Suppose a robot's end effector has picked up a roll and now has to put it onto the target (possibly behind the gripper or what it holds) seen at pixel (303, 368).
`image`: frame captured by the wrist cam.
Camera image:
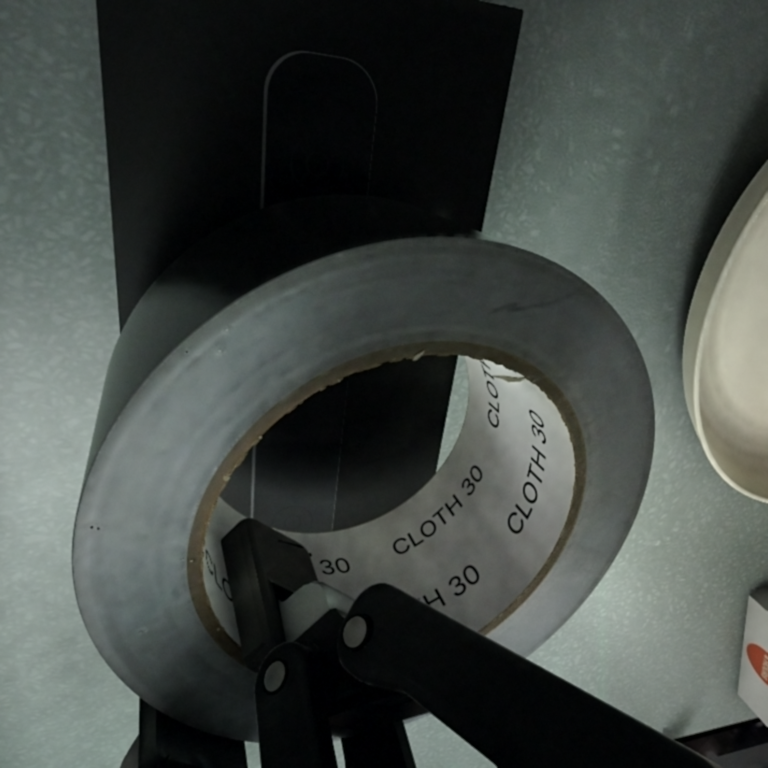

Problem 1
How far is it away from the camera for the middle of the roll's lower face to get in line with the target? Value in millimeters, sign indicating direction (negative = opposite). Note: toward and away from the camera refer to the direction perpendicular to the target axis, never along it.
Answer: -6.0
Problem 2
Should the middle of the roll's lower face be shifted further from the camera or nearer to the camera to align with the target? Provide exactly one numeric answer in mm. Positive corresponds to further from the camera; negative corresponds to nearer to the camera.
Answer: -6.0
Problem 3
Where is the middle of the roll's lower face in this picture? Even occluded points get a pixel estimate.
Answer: (340, 417)
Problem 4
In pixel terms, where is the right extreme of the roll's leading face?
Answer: (528, 339)
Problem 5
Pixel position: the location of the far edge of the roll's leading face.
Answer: (392, 561)
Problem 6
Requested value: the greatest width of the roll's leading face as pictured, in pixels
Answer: 440 px
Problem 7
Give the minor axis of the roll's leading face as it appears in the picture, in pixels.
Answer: 375 px
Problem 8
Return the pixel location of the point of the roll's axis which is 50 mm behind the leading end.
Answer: (407, 537)
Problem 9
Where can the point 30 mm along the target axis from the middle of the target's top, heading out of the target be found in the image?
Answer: (319, 415)
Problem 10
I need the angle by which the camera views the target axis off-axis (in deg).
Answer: 25°
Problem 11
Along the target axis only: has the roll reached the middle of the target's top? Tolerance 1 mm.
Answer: No
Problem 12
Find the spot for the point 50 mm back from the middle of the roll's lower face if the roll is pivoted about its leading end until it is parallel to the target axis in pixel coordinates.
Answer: (390, 541)
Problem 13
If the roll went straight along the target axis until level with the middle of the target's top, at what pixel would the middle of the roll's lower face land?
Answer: (324, 378)
